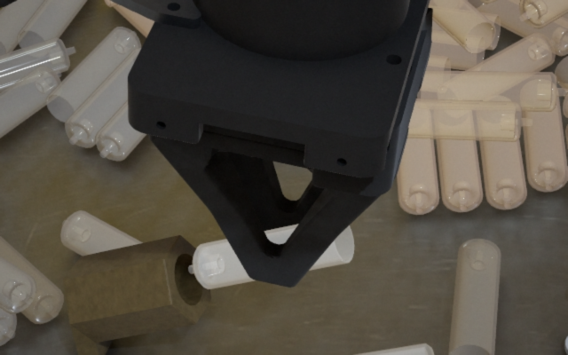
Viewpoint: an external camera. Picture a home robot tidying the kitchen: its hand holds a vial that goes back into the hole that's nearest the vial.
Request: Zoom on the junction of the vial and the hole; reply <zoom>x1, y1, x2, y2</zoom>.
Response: <zoom>140, 200, 270, 330</zoom>
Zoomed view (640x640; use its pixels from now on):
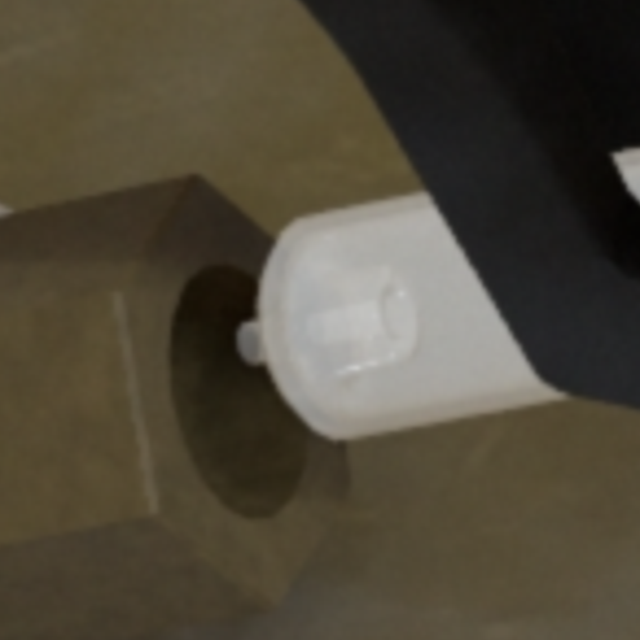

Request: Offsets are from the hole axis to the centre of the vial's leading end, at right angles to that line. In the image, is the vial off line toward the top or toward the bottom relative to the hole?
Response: Toward the top

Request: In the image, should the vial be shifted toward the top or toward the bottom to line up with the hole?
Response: Toward the bottom

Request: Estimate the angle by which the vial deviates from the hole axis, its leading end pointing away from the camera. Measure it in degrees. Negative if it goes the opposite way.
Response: 0

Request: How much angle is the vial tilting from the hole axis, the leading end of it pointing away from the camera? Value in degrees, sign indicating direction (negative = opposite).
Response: 0

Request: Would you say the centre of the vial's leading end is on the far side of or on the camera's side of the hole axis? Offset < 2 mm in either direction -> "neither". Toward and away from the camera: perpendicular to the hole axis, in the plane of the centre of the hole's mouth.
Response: Camera's side

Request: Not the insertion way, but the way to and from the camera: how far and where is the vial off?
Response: 6.1 mm too close to the camera
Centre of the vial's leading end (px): (248, 343)
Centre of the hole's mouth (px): (239, 391)
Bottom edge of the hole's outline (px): (265, 519)
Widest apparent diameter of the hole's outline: 258 px
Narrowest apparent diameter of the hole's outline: 134 px

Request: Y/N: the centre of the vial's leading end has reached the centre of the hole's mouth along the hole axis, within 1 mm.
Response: No
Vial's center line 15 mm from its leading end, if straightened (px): (452, 302)
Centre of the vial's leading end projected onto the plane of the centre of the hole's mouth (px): (182, 356)
